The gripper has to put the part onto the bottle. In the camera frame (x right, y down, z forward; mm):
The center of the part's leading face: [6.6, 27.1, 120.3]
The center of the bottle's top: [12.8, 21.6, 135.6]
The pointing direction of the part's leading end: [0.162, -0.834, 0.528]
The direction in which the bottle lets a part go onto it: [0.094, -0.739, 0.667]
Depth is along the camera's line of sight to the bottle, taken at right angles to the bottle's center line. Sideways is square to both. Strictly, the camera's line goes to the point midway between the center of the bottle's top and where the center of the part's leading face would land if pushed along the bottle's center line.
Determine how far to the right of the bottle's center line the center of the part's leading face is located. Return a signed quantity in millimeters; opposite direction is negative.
-4.5

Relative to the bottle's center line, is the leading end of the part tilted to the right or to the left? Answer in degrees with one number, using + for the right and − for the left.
4

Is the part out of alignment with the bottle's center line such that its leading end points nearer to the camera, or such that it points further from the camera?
nearer

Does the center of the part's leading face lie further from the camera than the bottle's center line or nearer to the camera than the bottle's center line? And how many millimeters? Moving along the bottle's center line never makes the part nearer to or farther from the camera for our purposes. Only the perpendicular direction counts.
7.8 mm nearer
